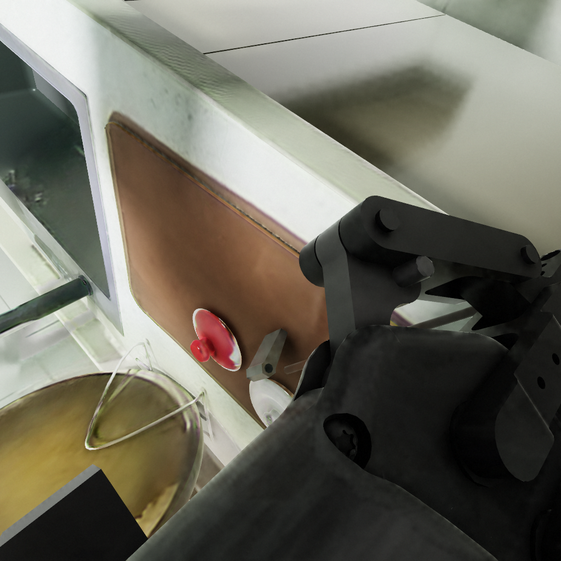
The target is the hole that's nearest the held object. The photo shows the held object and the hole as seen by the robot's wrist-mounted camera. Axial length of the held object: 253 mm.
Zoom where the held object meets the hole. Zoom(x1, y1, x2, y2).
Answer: zoom(240, 340, 340, 440)
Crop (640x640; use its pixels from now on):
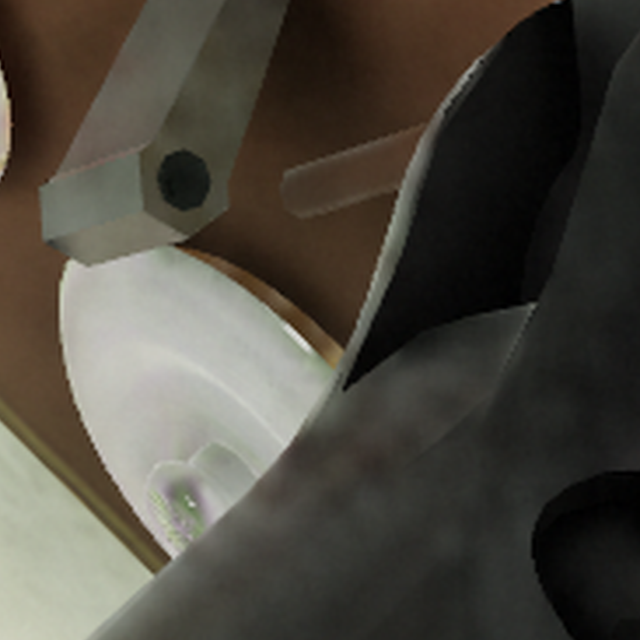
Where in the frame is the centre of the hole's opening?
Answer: (184, 180)
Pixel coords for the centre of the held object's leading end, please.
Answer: (294, 194)
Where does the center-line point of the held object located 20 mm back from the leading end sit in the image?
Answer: (377, 168)
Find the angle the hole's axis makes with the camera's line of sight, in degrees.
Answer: 28.8°
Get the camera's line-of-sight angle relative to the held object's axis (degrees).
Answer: 30.7°
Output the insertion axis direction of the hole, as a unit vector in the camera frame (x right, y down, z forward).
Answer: [-0.48, 0.32, 0.81]
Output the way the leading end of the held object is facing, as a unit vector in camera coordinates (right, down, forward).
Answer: [-0.48, 0.34, 0.81]
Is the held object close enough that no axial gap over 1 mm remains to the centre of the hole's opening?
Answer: No
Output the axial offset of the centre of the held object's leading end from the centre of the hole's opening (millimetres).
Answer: 16.8 mm
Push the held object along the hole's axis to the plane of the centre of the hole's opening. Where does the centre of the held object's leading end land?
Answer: (229, 213)
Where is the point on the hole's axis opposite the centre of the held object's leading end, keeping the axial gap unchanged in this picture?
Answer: (247, 160)
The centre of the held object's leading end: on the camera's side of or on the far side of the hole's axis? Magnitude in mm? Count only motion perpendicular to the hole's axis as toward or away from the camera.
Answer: Far side, 5.0 mm
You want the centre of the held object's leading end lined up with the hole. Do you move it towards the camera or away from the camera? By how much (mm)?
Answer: Towards, 5.0 mm
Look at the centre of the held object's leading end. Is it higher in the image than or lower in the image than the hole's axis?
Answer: Lower
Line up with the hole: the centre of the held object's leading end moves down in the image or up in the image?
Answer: Up
